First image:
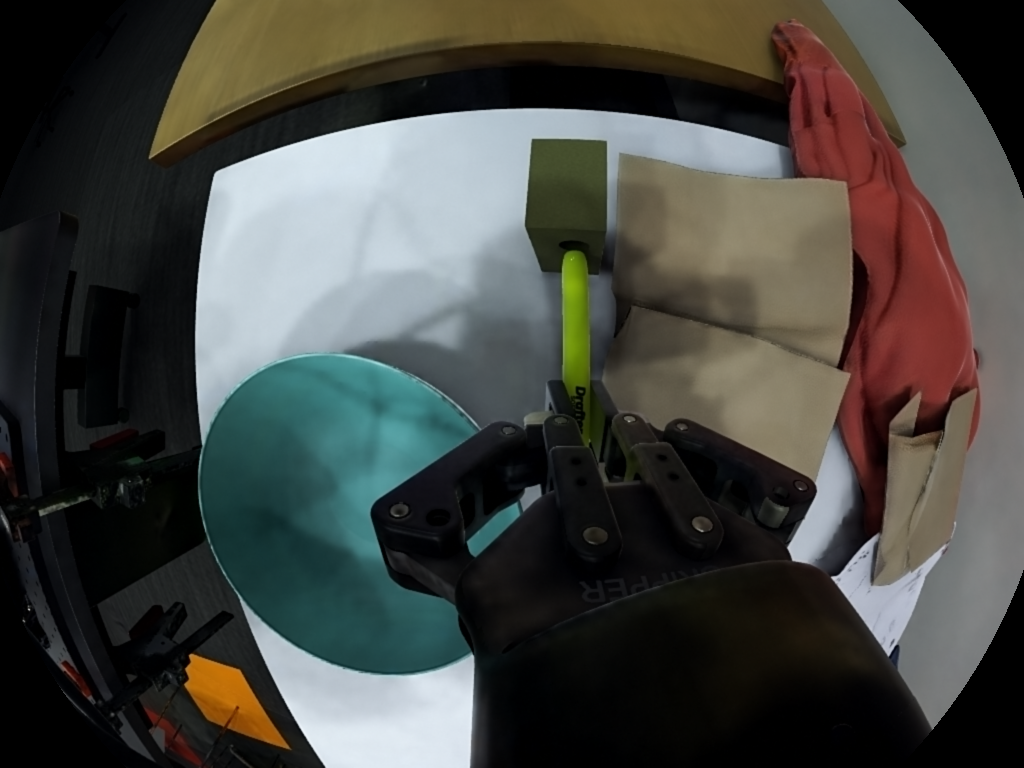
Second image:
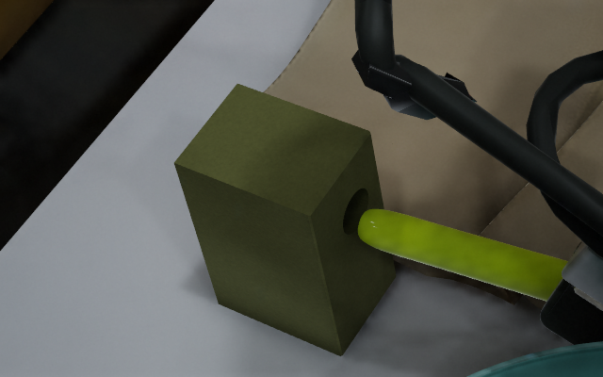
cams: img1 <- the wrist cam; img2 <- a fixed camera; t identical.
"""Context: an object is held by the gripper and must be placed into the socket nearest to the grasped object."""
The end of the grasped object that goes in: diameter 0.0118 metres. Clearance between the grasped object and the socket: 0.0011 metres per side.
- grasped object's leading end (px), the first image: (574, 252)
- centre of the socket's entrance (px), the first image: (574, 245)
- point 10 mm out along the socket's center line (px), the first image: (573, 266)
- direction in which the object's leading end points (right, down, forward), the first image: [0.00, -1.00, 0.00]
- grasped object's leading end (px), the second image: (362, 223)
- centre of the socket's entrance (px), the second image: (355, 211)
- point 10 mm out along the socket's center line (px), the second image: (386, 223)
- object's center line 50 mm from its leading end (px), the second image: (527, 271)
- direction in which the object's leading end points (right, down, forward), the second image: [-0.88, -0.25, 0.40]
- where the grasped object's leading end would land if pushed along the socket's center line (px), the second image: (358, 221)
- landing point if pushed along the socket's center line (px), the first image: (574, 249)
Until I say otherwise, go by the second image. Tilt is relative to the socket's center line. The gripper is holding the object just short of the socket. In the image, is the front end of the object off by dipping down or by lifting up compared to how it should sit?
down
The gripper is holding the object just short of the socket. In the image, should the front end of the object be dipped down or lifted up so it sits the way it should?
up
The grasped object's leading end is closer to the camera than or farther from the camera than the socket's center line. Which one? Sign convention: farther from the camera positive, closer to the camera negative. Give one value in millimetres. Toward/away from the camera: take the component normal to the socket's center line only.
4.1
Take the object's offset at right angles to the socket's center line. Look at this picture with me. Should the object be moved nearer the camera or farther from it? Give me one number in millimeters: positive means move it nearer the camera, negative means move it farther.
+4.1 mm
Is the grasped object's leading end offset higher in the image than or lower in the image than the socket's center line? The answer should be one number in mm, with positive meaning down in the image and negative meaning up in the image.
2.5
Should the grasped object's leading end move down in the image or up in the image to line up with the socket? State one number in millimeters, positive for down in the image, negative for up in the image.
-2.5
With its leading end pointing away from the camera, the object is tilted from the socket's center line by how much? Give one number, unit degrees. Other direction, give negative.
-2
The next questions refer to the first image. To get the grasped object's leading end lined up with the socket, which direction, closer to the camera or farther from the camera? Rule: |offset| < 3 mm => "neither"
closer
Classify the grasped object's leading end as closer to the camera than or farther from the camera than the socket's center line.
farther
